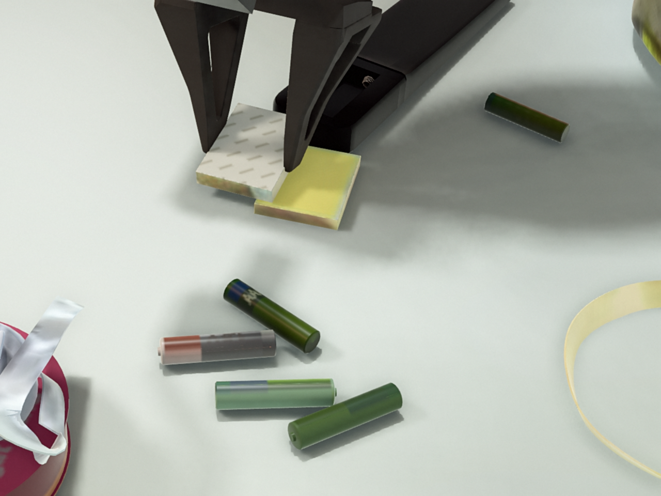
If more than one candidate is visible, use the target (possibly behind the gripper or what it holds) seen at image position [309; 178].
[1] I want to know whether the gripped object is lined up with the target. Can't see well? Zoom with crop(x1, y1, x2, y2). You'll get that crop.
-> crop(120, 0, 440, 320)
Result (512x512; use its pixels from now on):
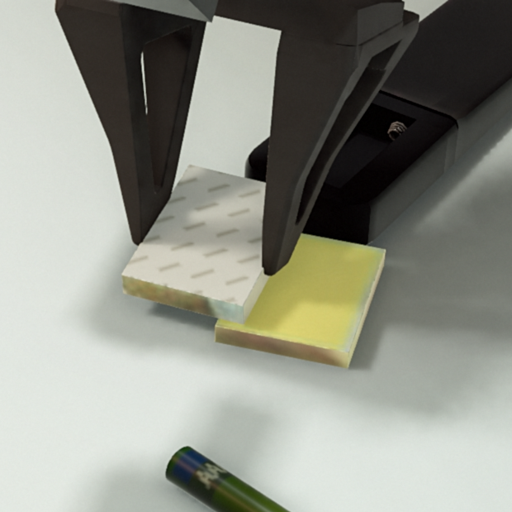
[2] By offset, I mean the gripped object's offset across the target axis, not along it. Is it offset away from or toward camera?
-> Away
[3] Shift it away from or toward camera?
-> Toward
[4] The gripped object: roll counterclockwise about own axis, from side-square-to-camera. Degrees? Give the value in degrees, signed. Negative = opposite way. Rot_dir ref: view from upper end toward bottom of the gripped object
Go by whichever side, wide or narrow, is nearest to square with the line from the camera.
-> -23
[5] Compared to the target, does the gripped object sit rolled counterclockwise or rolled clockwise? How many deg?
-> clockwise, 6°
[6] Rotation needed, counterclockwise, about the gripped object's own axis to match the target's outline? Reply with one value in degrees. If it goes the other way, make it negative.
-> 6
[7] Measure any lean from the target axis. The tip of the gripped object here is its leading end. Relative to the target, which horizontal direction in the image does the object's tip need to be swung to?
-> Left
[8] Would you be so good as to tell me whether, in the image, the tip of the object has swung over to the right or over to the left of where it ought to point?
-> It has swung 3° over to the right.
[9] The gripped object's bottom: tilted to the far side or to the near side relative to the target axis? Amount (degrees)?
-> far side, 7°
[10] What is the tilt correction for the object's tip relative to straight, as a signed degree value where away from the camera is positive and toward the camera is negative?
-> -7°
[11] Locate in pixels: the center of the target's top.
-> [303, 285]
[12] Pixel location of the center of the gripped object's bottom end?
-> [215, 251]
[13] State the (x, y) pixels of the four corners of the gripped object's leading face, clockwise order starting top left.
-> [190, 183], [304, 211], [243, 325], [122, 294]
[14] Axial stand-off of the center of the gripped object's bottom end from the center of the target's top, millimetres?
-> 3.7 mm
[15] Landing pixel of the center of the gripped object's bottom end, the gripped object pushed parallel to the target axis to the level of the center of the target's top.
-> [215, 262]
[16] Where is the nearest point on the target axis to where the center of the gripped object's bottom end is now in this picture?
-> [304, 275]
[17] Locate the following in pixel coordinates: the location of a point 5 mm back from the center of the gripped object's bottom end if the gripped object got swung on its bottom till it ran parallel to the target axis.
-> [216, 237]
